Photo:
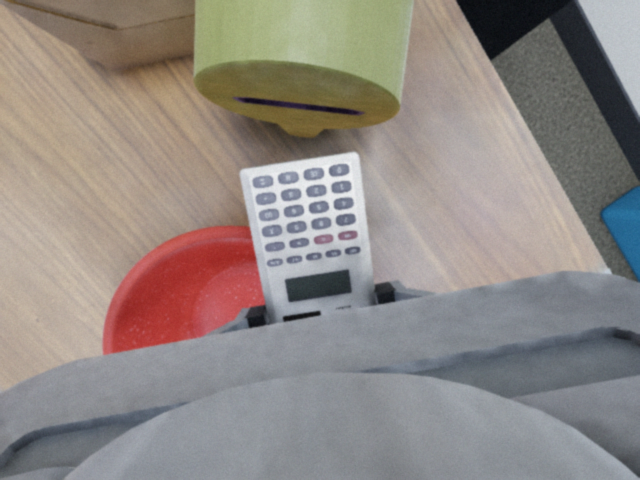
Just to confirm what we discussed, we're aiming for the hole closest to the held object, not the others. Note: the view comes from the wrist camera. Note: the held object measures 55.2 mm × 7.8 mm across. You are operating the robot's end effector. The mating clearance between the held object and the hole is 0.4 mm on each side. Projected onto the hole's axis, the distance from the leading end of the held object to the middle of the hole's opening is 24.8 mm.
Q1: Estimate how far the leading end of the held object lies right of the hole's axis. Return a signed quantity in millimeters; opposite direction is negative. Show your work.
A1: Leading end at (298, 160), hole at (299, 106)
Gap along the axis ≈ 24.8 mm
Pushed straight in, it lands at (303, 103)
Its miss has a component of 3.3 px right
Scale that way ≈ 2.21 px/mm
Offset = 3.3 / 2.21 = 1.5 mm
=> 1.5

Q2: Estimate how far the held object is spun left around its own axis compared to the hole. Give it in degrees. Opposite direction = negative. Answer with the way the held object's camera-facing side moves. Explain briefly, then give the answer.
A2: Across its leading end, its midline runs from (240, 169) to (357, 151)
Matched to the hole, that would run from (239, 169) to (357, 151)
So it's rolled about 0°
=> 0

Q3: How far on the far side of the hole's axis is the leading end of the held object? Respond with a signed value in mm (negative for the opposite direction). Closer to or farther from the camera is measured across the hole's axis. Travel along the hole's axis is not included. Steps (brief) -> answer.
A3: Leading end at (298, 160), hole at (299, 106)
Gap along the axis ≈ 24.8 mm
Pushed straight in, it lands at (303, 103)
Its miss has a component of 3.5 px closer to the camera
Scale that way ≈ 0.64 px/mm
Offset = 3.5 / 0.64 = 5.5 mm
=> -5.5

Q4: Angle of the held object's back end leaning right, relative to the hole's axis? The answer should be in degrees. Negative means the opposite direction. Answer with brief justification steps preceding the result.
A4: Leading end at (298, 160)
50 mm back along its center line: (315, 264)
If it were straight, that would be at (290, 265)
The difference has a component of 25.0 px right
At about 2.05 px/mm, that's 25.0 / 2.05 = 12.2 mm
Its back end leans asin(12.2 / 50) = 14° that way, so its leading end points left
=> 14
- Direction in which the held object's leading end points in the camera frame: [-0.15, -0.97, -0.19]
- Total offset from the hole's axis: 5.7 mm
